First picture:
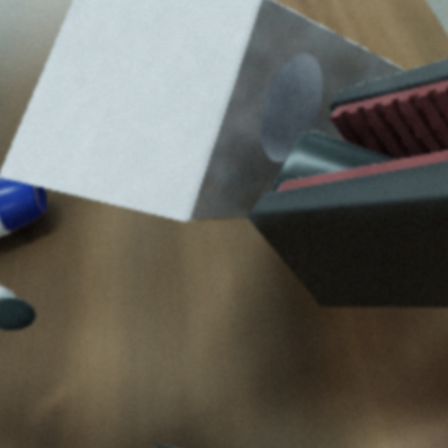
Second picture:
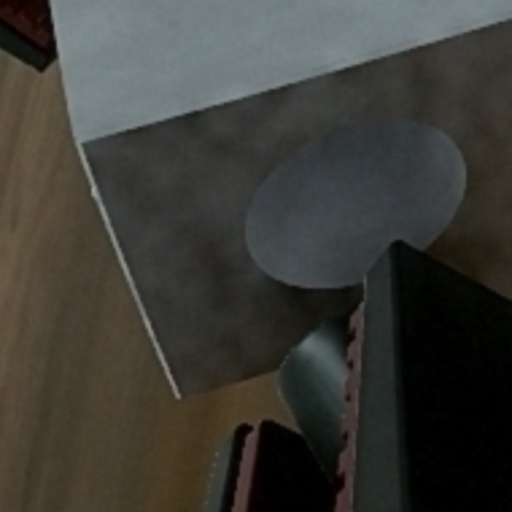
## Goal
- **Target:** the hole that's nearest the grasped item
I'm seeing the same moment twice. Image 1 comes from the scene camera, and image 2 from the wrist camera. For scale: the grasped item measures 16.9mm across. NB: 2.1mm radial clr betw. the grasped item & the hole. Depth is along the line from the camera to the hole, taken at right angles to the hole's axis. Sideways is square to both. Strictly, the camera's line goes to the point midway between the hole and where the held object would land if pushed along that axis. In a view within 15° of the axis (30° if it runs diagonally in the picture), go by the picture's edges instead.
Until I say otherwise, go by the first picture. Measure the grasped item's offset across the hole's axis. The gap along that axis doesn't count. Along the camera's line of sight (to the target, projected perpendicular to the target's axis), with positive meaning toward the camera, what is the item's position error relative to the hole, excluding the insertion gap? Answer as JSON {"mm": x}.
{"mm": 3}
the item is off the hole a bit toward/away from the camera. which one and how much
toward, 3 mm
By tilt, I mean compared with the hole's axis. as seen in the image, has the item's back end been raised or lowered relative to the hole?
it's been lowered.
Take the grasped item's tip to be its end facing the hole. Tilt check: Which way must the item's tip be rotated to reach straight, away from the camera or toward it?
The tip must be rotated 7° away from the camera.
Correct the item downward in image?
No
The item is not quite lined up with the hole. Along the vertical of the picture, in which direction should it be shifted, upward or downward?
Upward
